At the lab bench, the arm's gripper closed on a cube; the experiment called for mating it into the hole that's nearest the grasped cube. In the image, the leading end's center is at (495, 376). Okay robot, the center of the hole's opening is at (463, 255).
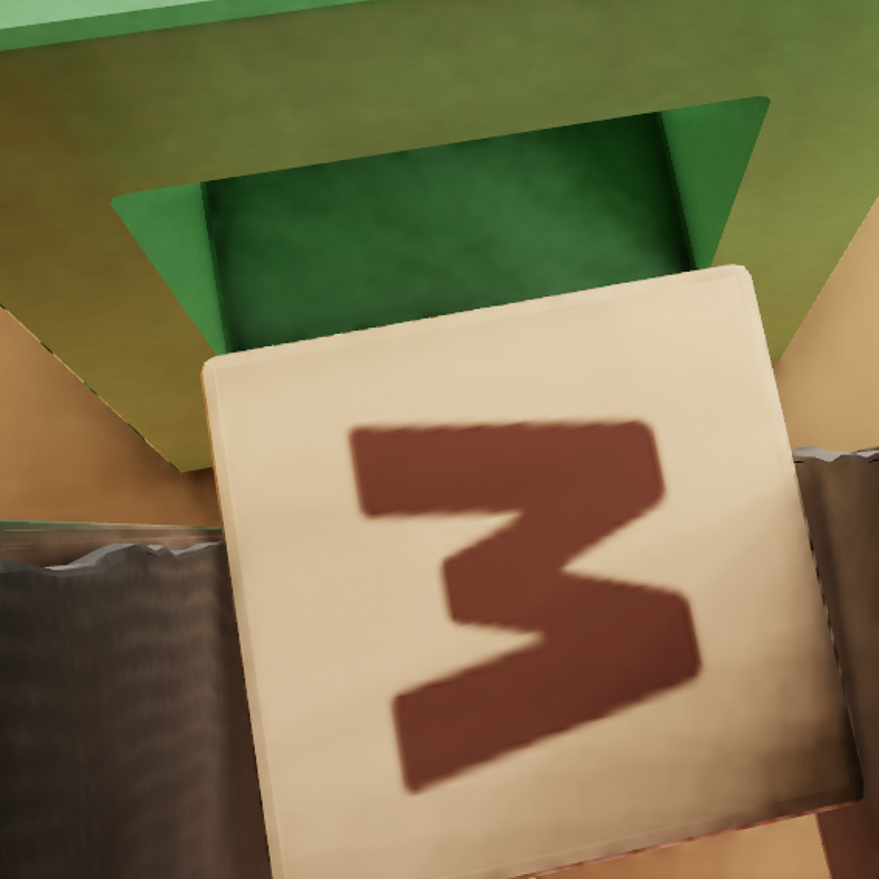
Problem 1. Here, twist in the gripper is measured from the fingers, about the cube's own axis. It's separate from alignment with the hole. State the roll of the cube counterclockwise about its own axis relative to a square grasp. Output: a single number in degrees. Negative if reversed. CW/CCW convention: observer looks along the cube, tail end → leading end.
0

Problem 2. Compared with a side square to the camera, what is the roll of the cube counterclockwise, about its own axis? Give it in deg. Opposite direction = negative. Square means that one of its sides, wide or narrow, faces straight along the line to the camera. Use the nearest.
1

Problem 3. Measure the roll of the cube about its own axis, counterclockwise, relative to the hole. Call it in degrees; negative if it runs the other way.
3

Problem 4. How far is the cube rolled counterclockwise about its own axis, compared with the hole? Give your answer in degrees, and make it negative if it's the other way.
3

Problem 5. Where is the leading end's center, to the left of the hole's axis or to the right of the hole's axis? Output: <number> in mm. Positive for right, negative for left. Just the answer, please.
1

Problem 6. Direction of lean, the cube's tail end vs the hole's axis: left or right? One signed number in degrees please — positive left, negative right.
1
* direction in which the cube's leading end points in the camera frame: [-0.21, -0.95, 0.23]
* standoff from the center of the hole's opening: 8 mm
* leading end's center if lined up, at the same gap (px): (487, 378)
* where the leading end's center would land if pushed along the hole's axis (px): (471, 253)
